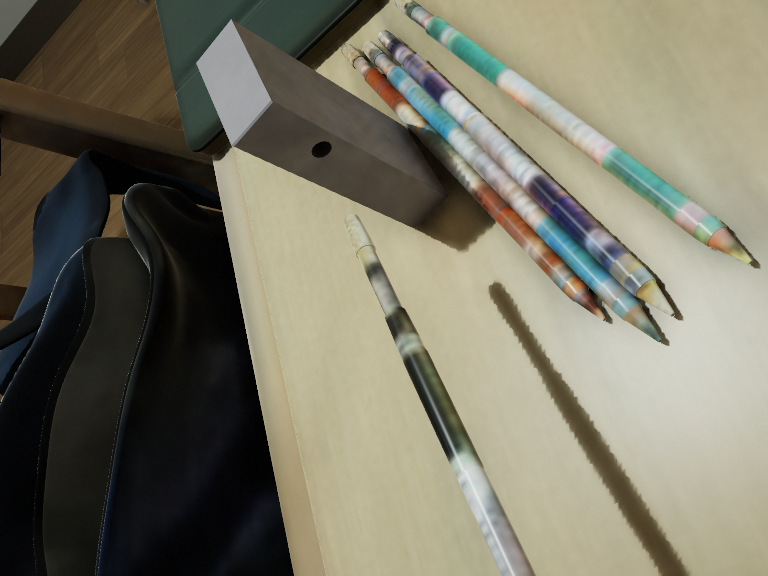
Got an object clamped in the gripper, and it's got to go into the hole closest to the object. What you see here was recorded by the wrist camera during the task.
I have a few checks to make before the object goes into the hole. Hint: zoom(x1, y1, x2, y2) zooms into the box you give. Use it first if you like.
zoom(240, 100, 450, 310)
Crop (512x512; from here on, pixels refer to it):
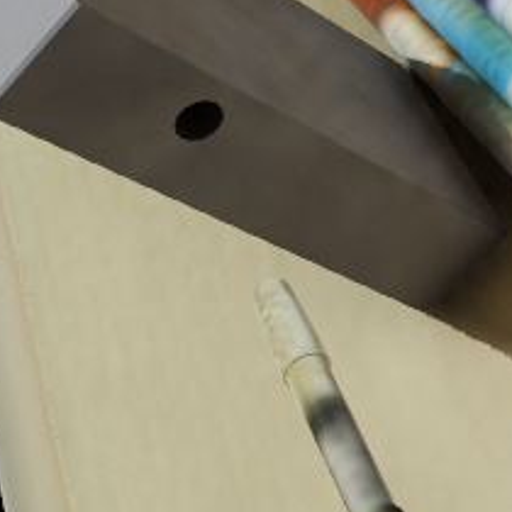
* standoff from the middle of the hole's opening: 27 mm
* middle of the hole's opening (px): (199, 120)
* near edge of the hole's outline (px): (190, 104)
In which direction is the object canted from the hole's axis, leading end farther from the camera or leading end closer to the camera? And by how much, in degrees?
3 degrees farther
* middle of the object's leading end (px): (269, 290)
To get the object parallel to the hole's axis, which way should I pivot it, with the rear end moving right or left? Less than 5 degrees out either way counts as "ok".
ok
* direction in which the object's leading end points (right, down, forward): [-0.35, -0.74, 0.57]
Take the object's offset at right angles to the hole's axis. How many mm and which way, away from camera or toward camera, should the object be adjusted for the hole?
7 mm toward the camera.
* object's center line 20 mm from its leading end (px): (319, 396)
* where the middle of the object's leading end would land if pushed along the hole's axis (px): (200, 157)
